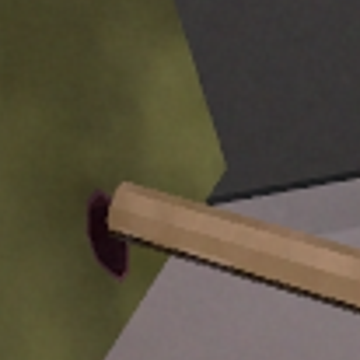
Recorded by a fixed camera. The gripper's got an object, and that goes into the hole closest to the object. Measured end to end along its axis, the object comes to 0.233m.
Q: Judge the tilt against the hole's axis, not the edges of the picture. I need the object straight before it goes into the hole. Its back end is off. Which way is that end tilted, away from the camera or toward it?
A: Away from the camera.
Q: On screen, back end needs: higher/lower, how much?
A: Higher, 27.6°
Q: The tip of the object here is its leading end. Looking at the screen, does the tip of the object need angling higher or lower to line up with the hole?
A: Lower
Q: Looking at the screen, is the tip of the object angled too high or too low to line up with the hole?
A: Too high
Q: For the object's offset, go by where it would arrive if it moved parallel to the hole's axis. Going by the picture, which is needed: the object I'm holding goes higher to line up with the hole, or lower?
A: lower
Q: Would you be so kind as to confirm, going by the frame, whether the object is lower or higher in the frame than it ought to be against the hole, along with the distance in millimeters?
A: Higher, 2 mm
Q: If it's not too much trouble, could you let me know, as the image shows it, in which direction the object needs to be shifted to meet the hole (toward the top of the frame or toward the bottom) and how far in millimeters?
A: Toward the bottom of the frame, 2 mm
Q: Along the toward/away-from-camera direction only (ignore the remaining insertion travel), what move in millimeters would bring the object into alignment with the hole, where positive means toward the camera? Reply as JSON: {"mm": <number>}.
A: {"mm": -3}
